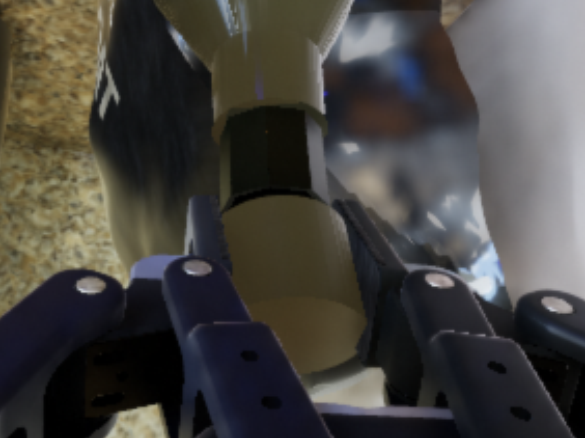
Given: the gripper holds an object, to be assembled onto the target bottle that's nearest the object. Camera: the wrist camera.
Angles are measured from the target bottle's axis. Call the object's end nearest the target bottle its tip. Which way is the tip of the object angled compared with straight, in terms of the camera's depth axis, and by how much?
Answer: Away from the camera, 12.8°

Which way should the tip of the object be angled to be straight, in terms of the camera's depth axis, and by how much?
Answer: Toward the camera, 12.8°

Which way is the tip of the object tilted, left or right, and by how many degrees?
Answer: Left, 3.3 degrees

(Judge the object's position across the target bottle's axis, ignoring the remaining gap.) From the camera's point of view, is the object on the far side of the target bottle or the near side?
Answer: The near side

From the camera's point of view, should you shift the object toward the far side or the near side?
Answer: The far side

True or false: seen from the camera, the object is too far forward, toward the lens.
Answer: True
